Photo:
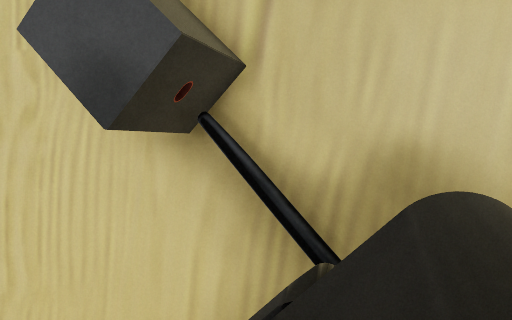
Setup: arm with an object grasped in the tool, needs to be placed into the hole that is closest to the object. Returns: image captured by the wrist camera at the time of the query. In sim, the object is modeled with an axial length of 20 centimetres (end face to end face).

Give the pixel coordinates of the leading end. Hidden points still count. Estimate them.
(200, 113)

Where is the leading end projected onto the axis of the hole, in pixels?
(195, 104)

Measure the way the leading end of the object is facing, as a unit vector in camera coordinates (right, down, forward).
[-0.63, -0.74, 0.22]

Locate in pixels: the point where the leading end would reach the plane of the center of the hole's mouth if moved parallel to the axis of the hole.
(188, 101)

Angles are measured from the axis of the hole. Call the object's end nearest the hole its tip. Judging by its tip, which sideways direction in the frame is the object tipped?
Right

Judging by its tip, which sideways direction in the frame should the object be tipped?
Left

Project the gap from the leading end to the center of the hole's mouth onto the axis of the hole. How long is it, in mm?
5.7 mm

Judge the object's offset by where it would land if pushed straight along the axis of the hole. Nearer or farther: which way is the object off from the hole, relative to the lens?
Farther

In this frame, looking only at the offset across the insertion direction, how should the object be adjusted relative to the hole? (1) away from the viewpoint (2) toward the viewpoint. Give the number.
2

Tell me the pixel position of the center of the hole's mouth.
(183, 91)

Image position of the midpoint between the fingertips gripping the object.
(359, 288)

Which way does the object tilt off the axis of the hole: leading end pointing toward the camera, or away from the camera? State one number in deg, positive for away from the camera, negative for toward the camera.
+1
